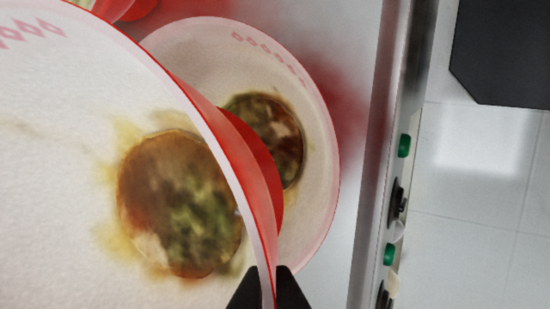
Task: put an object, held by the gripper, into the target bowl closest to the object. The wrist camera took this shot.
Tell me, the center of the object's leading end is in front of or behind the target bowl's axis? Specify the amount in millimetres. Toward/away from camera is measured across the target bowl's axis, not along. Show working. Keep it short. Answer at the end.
Leading end at (199, 194), target bowl at (202, 163)
Gap along the axis ≈ 23.8 mm
Pushed straight in, it lands at (221, 184)
Its miss has a component of 10.6 px toward the viewer
Scale that way ≈ 1.3 px/mm
Offset = 10.6 / 1.3 = 8.2 mm
Answer: in front, 8.2 mm
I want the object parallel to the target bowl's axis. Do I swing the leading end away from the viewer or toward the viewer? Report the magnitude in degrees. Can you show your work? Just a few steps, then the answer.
If it were straight, the object would be seen about 39° from end-on
It's seen about 38° from end-on
Its tail end leans 39 - 38 = 1° toward the viewer, so its leading end points away from the viewer
Answer: toward, 1°
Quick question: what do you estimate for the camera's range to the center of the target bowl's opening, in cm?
24.7 cm
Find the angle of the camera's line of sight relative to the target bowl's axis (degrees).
37°
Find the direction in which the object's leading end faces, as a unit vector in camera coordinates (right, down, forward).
[0.39, -0.18, 0.90]
